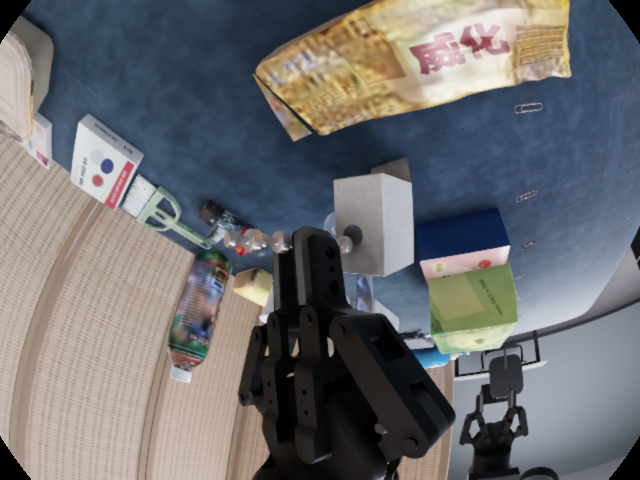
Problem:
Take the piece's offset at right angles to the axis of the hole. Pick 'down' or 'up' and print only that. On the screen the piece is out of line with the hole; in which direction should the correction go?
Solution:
up
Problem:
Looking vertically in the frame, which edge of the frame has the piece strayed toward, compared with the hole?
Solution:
The bottom edge
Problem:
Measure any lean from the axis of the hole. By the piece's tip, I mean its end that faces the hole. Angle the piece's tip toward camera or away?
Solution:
away
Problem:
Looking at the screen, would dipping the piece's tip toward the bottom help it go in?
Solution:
No
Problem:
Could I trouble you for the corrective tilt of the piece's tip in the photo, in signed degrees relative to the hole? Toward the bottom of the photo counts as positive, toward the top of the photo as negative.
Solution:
-8°
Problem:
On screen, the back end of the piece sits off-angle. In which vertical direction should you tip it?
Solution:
Down
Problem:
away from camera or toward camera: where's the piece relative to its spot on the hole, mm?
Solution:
away from camera, 4.1 mm
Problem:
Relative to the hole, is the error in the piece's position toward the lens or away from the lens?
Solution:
Away from the lens
